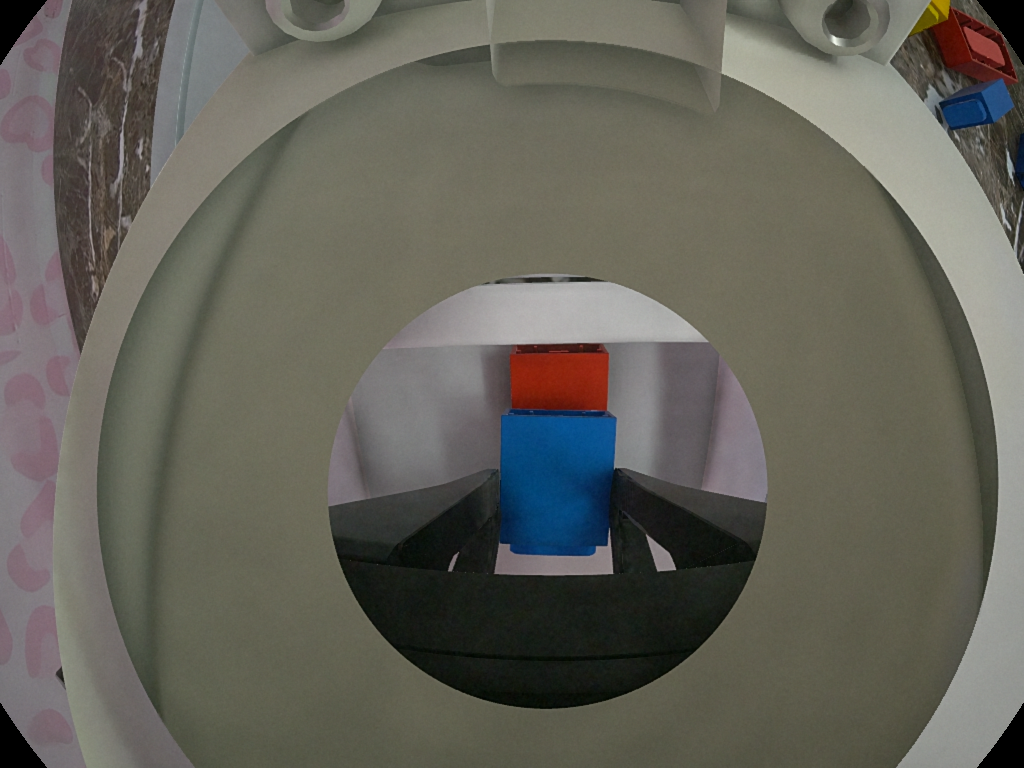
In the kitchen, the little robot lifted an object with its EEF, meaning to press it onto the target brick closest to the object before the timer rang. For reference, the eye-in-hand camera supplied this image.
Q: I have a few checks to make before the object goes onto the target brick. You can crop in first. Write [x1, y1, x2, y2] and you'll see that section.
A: [440, 290, 710, 560]
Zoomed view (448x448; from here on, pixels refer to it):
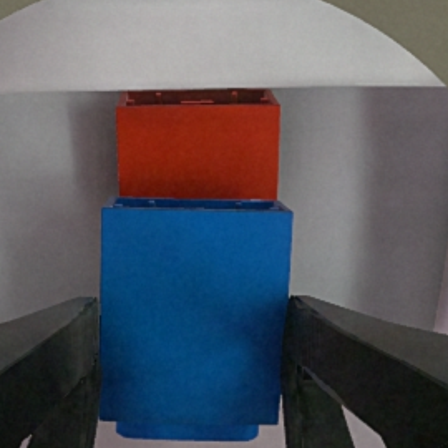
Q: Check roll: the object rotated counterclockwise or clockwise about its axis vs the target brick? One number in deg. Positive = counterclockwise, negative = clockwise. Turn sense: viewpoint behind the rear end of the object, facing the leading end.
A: -1.9
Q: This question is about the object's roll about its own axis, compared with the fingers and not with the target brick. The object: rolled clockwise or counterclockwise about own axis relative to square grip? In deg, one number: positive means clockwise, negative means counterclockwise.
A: 1.9
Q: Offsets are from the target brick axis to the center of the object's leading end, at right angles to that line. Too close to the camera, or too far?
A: Too far.
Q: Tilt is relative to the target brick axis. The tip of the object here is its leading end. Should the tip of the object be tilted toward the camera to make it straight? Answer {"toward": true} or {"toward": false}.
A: {"toward": true}
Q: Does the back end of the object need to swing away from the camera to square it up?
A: Yes
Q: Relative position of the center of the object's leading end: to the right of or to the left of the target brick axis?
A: left
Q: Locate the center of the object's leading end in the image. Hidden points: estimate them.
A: (191, 298)
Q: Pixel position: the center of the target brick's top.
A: (198, 200)
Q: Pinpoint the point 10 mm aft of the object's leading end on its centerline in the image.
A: (192, 312)
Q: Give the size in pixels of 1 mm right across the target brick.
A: 5.0
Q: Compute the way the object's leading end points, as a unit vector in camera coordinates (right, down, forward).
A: [0.08, -0.05, 1.00]
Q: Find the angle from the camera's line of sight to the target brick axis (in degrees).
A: 21.2
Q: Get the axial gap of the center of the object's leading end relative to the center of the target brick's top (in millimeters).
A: 13.0
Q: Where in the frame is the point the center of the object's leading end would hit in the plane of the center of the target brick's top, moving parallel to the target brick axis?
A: (190, 267)
